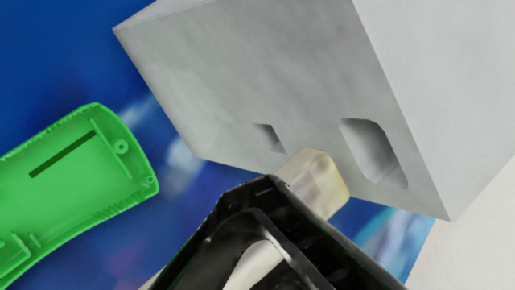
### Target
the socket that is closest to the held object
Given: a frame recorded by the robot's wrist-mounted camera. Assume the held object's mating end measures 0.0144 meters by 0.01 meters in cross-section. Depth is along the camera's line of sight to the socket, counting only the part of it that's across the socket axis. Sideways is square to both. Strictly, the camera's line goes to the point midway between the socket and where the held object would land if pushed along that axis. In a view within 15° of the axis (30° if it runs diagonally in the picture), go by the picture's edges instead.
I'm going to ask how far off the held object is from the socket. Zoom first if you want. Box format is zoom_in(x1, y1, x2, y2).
zoom_in(270, 50, 470, 250)
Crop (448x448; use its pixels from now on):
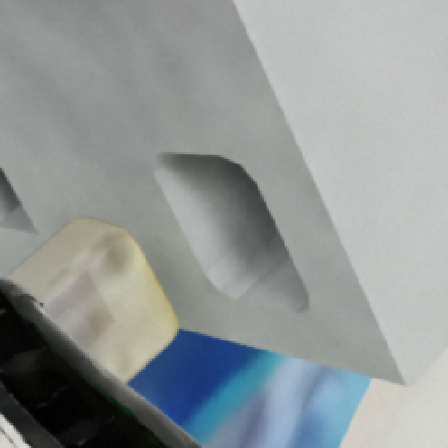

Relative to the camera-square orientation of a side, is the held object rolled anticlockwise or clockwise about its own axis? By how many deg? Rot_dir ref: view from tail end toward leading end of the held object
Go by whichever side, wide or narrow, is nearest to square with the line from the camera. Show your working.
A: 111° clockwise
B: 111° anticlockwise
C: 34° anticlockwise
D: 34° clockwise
Across its leading end, its midline runs from [106, 213] to [163, 317]
Square to the camera, that would run from [88, 215] to [183, 319]
So it's rolled about 34° clockwise
Final answer: D

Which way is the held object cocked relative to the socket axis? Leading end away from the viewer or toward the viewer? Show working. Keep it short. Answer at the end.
Leading end at [135, 266]
10 mm back along its center line: [64, 330]
If it were straight, that would be at [67, 329]
The difference has a component of 3.4 px away from the viewer
At about 3.81 px/mm, that's 3.4 / 3.81 = 0.9 mm
Its tail end leans asin(0.9 / 10) = 5° that way, so its leading end points toward the viewer
Final answer: toward

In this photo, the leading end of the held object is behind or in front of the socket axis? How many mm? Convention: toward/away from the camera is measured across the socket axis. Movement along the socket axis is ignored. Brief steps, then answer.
Leading end at [135, 266], socket at [228, 232]
Gap along the axis ≈ 7.1 mm
Pushed straight in, it lands at [181, 224]
Its miss has a component of 28.8 px away from the viewer
Scale that way ≈ 4.99 px/mm
Offset = 28.8 / 4.99 = 5.8 mm
Final answer: 5.8 mm behind
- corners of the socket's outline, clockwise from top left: [141, 150], [244, 157], [320, 318], [215, 296]
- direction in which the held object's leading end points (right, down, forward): [0.73, -0.61, 0.29]
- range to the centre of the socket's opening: 12.2 cm
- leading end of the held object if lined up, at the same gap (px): [181, 276]
